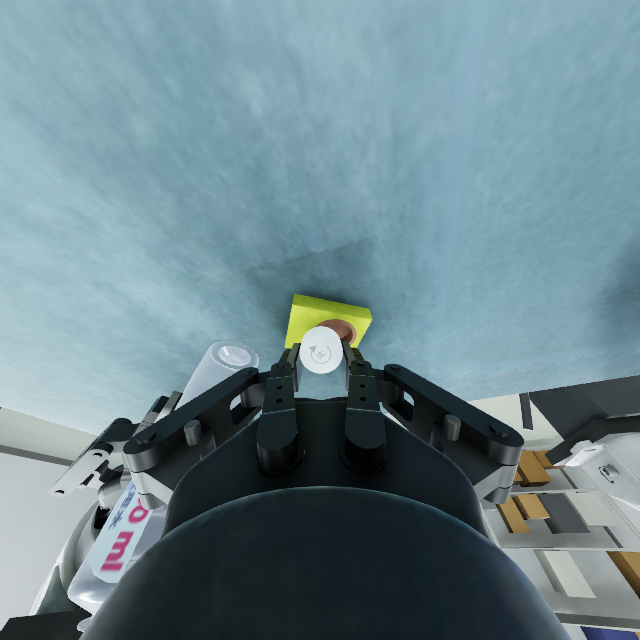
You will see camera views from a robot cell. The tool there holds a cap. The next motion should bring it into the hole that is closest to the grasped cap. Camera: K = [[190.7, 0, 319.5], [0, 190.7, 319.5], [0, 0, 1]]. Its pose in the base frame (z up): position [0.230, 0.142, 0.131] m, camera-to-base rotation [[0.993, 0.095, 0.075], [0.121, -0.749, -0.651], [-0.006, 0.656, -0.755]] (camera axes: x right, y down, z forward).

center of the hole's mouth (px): x=333, y=336
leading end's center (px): x=321, y=345
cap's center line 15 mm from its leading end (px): x=321, y=352
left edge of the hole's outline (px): x=314, y=336
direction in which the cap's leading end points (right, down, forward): [0.01, -0.22, 0.97]
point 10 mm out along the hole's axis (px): x=334, y=345
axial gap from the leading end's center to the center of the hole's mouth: 11.6 mm
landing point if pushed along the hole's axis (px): x=321, y=334
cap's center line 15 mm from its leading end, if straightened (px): x=321, y=360

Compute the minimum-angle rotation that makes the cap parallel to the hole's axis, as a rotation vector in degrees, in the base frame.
[28, 4, 0]

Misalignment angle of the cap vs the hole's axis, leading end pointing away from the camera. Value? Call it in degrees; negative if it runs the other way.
28

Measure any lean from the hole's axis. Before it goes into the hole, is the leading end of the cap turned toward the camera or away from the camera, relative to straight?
away

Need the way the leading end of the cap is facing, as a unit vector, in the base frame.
[0.06, -0.47, -0.88]

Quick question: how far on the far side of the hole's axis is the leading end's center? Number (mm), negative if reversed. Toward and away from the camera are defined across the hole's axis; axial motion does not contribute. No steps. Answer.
-2.2

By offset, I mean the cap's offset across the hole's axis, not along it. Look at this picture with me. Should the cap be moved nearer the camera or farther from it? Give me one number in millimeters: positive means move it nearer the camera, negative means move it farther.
-2.2 mm
